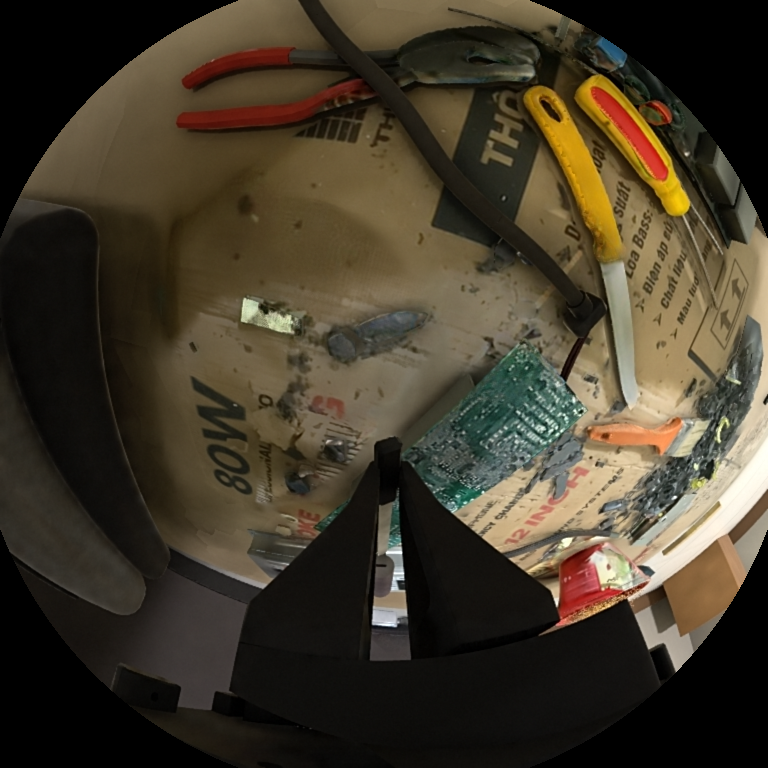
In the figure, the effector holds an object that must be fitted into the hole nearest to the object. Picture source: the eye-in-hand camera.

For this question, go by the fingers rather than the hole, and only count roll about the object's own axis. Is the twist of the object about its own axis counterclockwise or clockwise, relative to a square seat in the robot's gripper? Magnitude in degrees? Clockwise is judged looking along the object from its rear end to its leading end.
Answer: Counterclockwise, 24°
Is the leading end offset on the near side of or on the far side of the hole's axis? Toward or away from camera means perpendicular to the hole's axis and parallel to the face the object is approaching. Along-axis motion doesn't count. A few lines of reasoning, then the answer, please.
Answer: Leading end at (382, 554), hole at (380, 565)
Gap along the axis ≈ 3.0 mm
Pushed straight in, it lands at (382, 555)
Its miss has a component of 9.8 px to the far side
Scale that way ≈ 1.34 px/mm
Offset = 9.8 / 1.34 = 7.3 mm
Final answer: Far side
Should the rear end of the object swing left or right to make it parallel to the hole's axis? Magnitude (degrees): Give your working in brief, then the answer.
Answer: Leading end at (382, 554)
50 mm back along its center line: (384, 522)
If it were straight, that would be at (384, 514)
The difference has a component of 0.4 px right
At about 1.99 px/mm, that's 0.4 / 1.99 = 0.2 mm
Its rear end leans asin(0.2 / 50) = 0° that way
Final answer: 0°
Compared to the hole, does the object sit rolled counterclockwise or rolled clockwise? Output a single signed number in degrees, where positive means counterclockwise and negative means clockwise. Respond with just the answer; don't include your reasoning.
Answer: +28
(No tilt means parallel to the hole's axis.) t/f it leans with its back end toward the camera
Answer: true
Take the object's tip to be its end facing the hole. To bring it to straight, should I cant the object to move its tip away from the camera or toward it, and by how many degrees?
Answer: Tip toward the camera, 5°
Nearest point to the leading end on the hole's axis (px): (380, 564)
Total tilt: 5°
